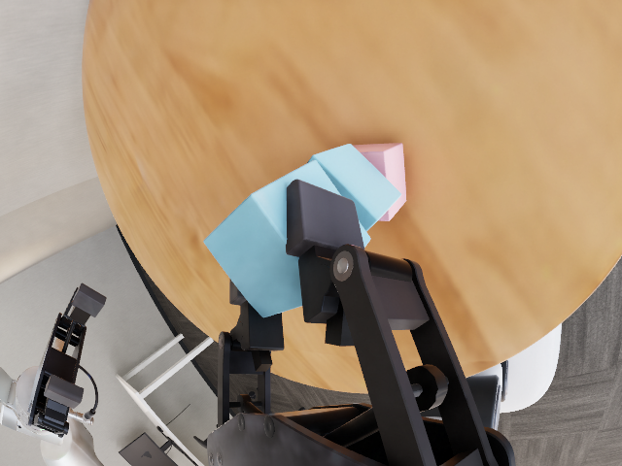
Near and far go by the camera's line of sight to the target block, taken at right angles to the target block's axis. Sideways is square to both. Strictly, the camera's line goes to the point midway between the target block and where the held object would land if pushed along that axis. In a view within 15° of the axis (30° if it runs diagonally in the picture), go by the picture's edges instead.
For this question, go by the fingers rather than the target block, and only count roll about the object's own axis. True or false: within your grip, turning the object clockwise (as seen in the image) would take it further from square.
True

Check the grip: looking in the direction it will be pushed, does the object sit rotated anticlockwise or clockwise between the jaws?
It sits rotated clockwise between the jaws.

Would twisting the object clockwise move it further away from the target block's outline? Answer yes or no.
Yes

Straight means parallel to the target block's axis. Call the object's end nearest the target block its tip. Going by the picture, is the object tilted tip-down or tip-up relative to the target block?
tip-up
